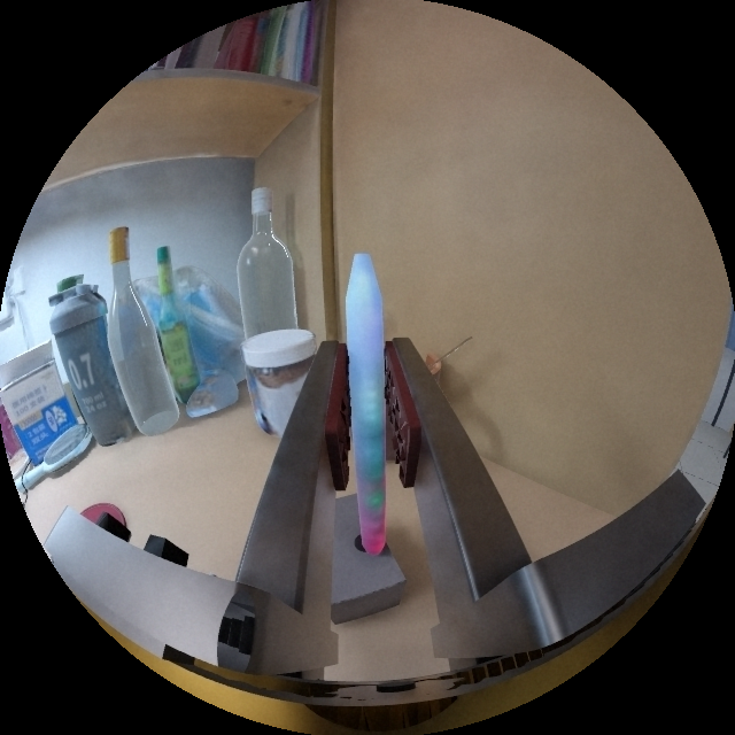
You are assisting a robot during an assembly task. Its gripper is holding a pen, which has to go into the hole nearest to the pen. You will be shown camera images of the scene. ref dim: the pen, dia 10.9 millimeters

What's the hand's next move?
Swing the pen's rear end 5° toward the viewer, pivoting on its bottom. Shift the pen 3.9 mm to the left and 5.3 mm away from the viewer. Then slide it straight in.
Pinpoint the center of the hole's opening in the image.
[365, 542]
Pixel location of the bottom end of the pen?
[373, 548]
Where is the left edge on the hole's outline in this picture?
[354, 542]
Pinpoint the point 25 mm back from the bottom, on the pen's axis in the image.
[372, 519]
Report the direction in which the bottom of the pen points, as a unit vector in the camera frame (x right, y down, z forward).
[0.04, 0.95, 0.30]
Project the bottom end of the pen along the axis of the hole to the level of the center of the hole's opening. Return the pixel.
[373, 550]
